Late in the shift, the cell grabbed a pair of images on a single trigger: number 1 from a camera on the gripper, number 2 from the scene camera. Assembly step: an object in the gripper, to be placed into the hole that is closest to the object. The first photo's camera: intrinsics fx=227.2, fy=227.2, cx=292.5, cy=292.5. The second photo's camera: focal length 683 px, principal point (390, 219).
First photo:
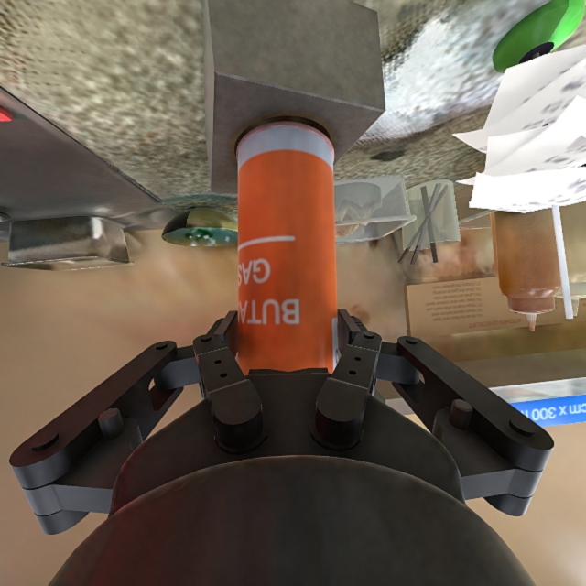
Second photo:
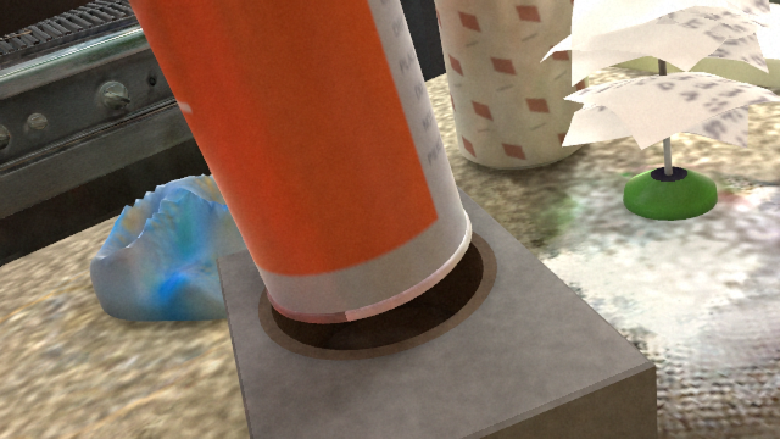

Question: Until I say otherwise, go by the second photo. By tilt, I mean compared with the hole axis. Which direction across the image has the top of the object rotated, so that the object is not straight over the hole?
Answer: Left
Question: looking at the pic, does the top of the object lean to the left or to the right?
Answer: left
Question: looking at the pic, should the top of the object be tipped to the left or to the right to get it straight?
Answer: right
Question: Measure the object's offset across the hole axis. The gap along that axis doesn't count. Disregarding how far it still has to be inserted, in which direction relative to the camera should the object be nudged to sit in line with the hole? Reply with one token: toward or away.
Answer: toward
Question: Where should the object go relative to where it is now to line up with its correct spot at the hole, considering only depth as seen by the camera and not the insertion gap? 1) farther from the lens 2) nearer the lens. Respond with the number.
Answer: 2
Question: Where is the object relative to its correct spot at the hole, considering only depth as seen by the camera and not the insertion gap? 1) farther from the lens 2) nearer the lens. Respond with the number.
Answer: 1
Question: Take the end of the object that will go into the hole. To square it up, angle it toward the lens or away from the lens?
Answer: Away from the lens
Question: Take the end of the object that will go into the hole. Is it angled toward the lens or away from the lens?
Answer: Toward the lens
